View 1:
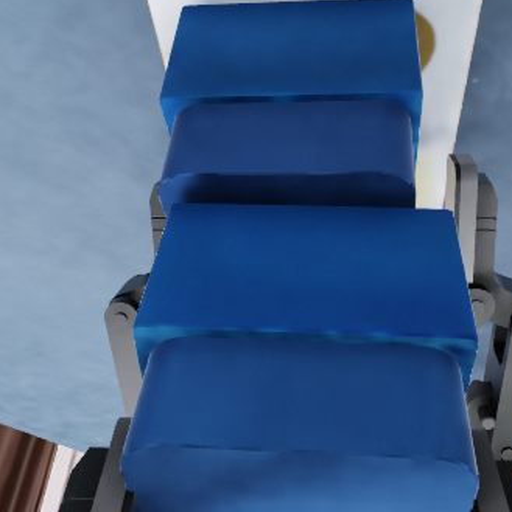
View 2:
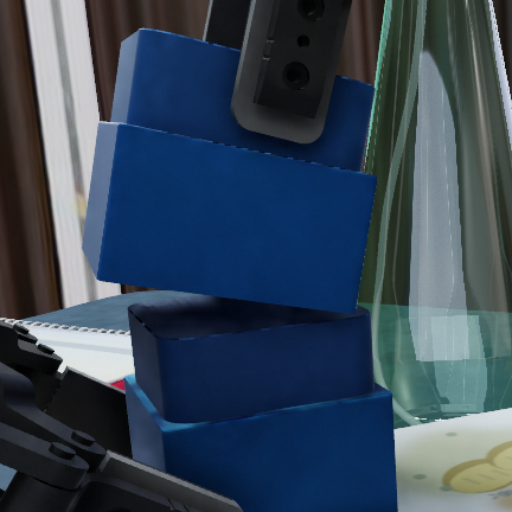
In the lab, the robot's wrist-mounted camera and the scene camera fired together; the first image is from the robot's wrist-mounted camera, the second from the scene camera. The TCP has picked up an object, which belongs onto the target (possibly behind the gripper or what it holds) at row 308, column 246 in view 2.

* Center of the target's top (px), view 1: [292, 250]
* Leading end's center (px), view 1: [309, 305]
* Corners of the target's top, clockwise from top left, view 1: [147, 174], [419, 171], [406, 310], [198, 308]
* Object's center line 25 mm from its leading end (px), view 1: [305, 387]
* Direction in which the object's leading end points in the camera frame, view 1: [0.06, -0.61, 0.79]
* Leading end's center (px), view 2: [212, 279]
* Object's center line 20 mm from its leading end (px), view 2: [223, 208]
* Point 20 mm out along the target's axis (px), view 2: [240, 239]
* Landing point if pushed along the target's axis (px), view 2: [215, 314]
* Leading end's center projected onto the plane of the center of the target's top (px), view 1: [311, 271]
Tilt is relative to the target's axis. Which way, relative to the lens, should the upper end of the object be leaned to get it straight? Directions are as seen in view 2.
Toward the lens
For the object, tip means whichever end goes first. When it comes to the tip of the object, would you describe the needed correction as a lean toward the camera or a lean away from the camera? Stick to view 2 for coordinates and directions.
Away
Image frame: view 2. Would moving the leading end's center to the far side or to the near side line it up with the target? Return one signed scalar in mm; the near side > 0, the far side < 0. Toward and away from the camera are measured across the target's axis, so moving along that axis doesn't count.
-6.3
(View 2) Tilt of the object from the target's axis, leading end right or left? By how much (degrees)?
Left, 13.2°
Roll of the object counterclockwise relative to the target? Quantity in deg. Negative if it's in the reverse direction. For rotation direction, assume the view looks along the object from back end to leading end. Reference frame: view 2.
-3.4
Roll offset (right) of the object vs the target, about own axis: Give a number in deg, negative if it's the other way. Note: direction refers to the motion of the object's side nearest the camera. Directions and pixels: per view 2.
-3.4
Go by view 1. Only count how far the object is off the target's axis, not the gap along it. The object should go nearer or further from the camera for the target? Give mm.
Nearer, 9.3 mm.
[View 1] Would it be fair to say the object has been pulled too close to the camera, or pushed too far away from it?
pushed
